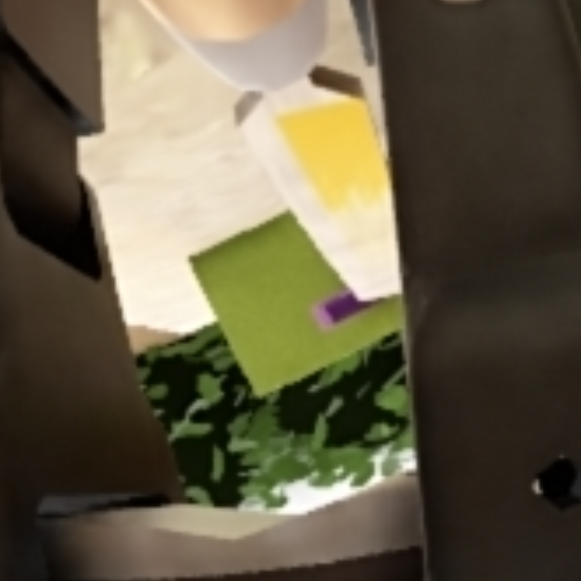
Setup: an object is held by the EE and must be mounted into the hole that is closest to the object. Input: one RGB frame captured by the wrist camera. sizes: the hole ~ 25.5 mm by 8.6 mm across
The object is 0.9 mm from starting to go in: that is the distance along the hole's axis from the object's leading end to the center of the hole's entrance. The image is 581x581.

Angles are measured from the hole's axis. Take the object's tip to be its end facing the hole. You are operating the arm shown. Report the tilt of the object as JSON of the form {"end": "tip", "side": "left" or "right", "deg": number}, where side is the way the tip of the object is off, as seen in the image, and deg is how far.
{"end": "tip", "side": "right", "deg": 3}
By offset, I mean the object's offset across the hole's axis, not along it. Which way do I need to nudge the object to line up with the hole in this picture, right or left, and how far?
Left, 12.5 mm
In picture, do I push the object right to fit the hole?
No
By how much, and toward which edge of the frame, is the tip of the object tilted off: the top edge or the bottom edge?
10° toward the bottom edge
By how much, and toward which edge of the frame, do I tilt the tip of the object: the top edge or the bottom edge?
10° toward the top edge
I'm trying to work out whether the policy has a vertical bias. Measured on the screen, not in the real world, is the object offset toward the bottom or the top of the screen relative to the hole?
Top
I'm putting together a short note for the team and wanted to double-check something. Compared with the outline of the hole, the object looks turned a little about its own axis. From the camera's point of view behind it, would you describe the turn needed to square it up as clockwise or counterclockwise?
Counterclockwise
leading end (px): (389, 288)
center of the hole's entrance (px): (353, 300)
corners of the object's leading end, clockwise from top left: (358, 289), (417, 275), (420, 287), (361, 301)
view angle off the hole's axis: 4°
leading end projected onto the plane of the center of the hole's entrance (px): (389, 288)
